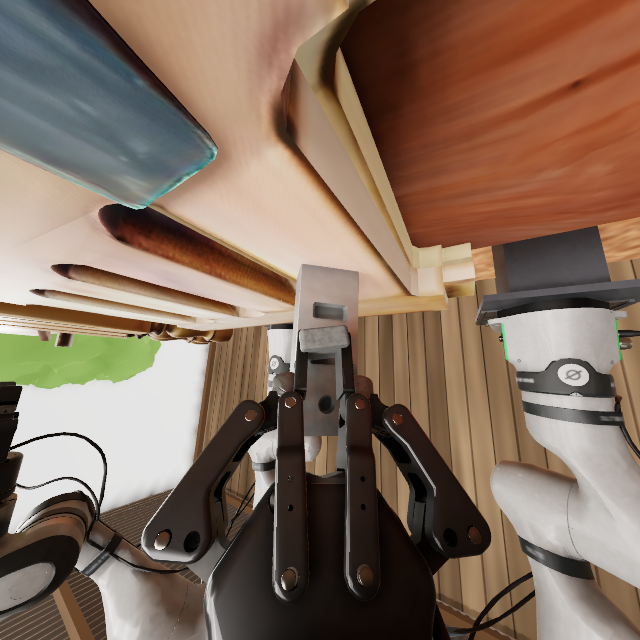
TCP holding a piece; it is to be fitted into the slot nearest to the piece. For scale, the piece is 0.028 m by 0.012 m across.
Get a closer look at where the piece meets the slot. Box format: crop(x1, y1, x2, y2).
crop(260, 310, 380, 430)
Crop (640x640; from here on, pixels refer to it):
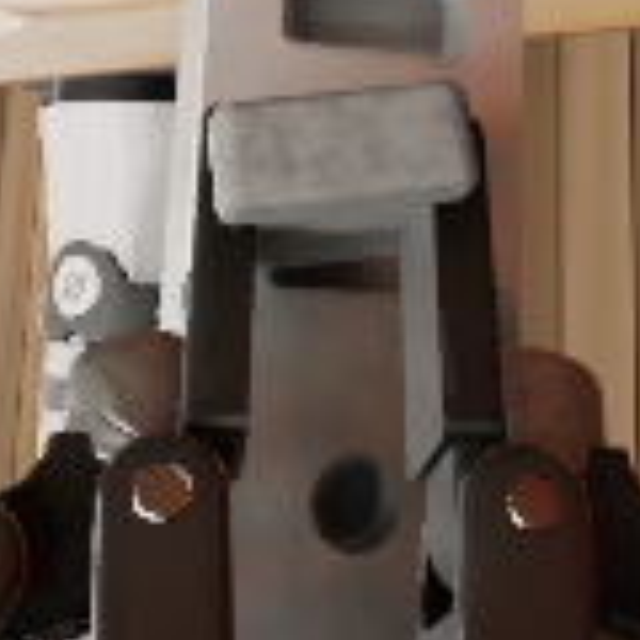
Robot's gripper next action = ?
Tilt the piece's back end 7 degrees to the right and 8 degrees toward the bottom of the picture, pivoting on its leading end. Roll it 9 degrees clockwise, as seen from its back end. Move the piece 10.3 mm to the right and 2.7 mm toward the bottom of the picture. Then guide it straight in.
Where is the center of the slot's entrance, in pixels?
[367, 245]
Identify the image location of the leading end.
[313, 222]
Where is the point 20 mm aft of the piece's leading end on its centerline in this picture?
[327, 189]
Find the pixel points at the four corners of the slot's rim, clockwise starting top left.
[271, 193], [463, 206], [460, 296], [266, 286]
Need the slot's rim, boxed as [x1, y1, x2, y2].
[266, 193, 463, 296]
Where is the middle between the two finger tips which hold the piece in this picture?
[334, 148]
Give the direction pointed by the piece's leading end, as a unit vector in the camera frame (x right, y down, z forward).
[-0.09, 0.34, 0.94]
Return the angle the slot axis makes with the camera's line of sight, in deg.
15
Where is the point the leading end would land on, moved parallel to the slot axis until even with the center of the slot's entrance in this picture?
[298, 226]
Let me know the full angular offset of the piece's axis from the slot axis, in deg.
11
